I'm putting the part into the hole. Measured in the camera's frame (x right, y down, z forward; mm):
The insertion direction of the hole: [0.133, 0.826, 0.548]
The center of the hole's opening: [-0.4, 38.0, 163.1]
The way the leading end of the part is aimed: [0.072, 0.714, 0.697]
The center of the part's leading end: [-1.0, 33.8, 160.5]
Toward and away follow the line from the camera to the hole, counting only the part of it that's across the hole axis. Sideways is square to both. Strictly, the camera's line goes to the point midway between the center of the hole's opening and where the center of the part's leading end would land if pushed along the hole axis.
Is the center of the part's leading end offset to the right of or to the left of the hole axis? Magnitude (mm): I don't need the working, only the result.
0 mm
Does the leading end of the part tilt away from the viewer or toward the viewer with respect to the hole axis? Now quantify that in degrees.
11 degrees away
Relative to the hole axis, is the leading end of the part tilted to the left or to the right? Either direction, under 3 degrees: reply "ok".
ok
